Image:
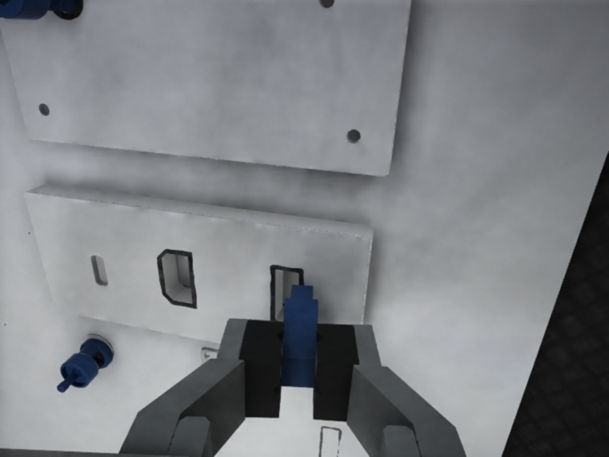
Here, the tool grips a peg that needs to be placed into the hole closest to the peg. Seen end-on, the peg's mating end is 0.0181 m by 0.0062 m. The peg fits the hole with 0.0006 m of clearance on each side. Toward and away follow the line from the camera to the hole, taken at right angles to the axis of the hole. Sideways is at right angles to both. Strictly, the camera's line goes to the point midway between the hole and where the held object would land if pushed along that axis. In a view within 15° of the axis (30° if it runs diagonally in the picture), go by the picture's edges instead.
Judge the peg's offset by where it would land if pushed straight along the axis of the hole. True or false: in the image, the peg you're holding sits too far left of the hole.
False
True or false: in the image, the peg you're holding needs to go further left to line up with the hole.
True
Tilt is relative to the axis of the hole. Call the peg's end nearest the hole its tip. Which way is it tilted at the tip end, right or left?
left
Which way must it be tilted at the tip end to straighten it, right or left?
right
